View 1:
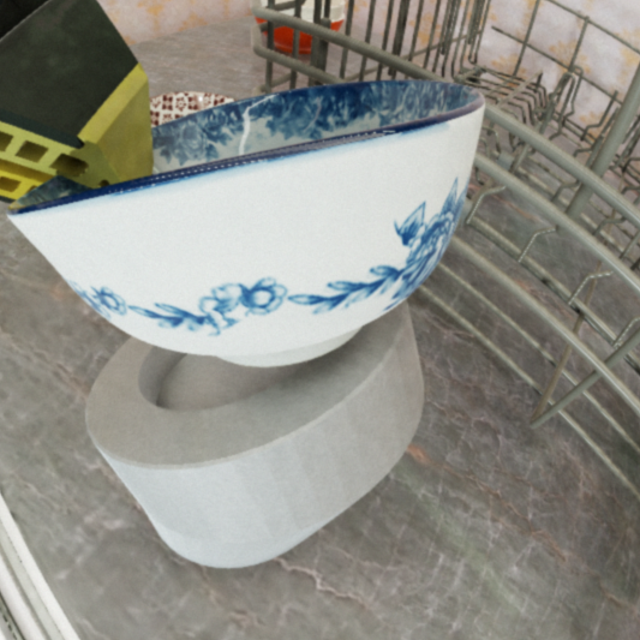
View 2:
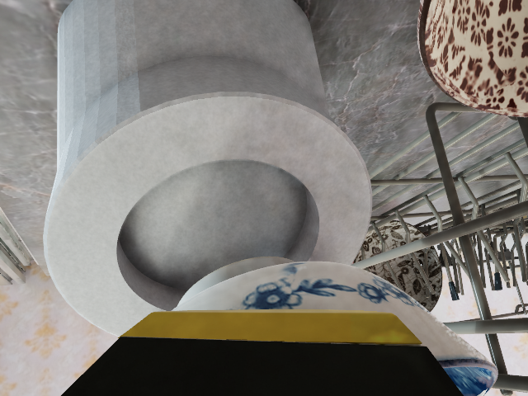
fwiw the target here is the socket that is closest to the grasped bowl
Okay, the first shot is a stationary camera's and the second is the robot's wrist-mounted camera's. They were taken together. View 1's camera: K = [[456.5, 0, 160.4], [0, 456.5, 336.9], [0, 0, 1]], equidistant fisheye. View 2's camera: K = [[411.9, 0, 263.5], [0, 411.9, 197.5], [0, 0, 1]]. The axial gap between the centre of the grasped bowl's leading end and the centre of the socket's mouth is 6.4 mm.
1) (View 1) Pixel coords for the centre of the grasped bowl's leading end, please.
(284, 315)
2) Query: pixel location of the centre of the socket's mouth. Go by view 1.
(234, 336)
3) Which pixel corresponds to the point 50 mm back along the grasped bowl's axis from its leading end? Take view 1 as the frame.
(241, 141)
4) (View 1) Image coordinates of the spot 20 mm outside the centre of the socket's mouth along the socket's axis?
(208, 282)
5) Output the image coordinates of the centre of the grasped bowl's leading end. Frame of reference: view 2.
(243, 299)
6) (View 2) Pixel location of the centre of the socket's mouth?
(224, 247)
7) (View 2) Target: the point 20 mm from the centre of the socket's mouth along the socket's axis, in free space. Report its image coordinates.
(236, 291)
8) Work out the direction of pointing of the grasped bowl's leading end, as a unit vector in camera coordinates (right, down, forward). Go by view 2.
[-0.32, -0.68, 0.66]
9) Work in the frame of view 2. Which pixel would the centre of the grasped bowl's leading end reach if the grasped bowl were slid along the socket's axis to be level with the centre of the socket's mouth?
(239, 286)
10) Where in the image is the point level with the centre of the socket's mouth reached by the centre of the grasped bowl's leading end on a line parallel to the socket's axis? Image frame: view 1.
(291, 333)
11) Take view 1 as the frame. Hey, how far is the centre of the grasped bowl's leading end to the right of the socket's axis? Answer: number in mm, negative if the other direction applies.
+16.5
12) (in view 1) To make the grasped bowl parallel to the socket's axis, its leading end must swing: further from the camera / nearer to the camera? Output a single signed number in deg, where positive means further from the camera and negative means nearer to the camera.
-4.4
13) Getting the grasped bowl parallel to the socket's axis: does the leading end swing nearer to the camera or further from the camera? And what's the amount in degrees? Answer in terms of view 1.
Nearer, 4.4°
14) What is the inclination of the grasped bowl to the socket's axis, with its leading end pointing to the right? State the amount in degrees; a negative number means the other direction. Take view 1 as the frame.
-8.3
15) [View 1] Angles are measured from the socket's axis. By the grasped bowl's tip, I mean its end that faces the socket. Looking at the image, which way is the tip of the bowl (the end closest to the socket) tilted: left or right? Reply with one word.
left
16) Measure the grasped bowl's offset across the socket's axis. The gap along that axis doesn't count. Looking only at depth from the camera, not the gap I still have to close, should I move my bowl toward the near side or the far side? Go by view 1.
Toward the far side.
